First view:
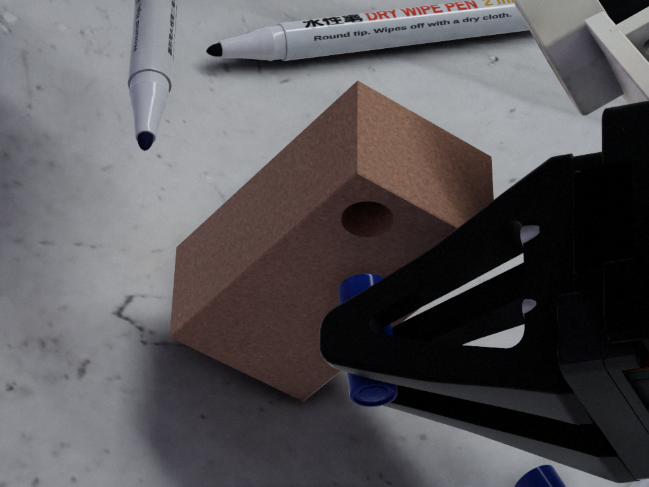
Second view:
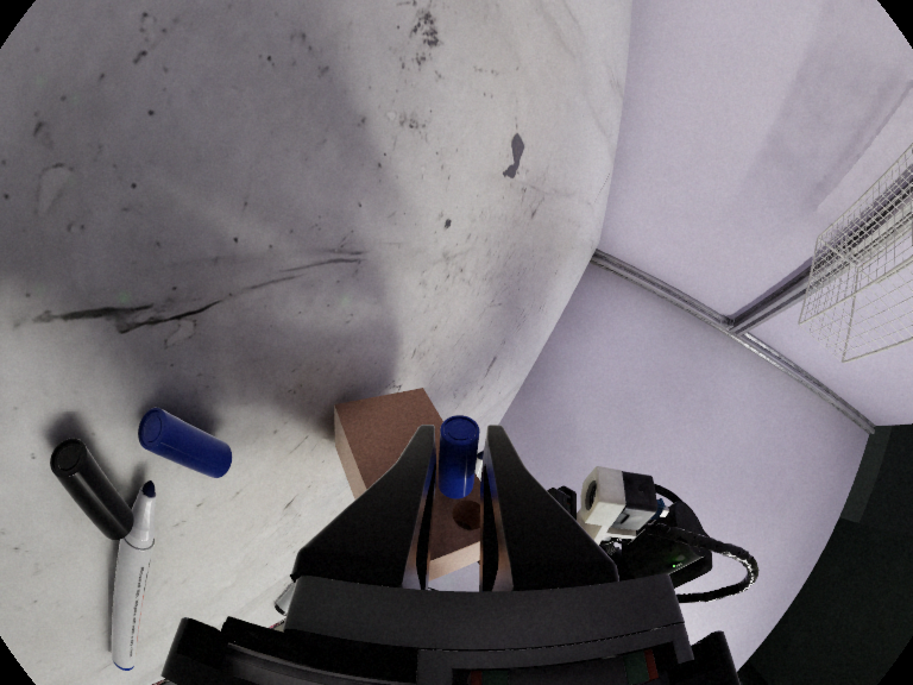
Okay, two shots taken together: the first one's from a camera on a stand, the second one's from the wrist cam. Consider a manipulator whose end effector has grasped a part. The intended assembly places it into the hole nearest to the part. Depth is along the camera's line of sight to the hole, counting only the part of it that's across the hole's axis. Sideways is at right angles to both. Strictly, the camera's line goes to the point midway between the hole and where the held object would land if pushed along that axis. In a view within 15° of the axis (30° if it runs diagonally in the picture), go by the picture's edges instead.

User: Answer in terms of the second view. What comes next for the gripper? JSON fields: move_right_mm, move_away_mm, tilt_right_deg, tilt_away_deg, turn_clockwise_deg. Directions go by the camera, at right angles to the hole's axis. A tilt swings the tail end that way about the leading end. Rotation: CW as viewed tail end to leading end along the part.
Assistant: {"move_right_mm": 10.5, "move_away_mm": -1.2, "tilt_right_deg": 9, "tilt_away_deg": 5, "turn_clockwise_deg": 0}
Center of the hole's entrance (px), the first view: (367,219)
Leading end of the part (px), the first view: (363,287)
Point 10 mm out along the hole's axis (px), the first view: (367,246)
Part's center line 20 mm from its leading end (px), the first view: (369,350)
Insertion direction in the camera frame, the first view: [0.01, -0.74, 0.67]
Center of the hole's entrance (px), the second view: (469,514)
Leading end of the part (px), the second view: (455,483)
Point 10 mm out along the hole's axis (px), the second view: (475,503)
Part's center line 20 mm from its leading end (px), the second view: (458,454)
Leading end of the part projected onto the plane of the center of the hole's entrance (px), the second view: (447,502)
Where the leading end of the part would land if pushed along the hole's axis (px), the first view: (363,245)
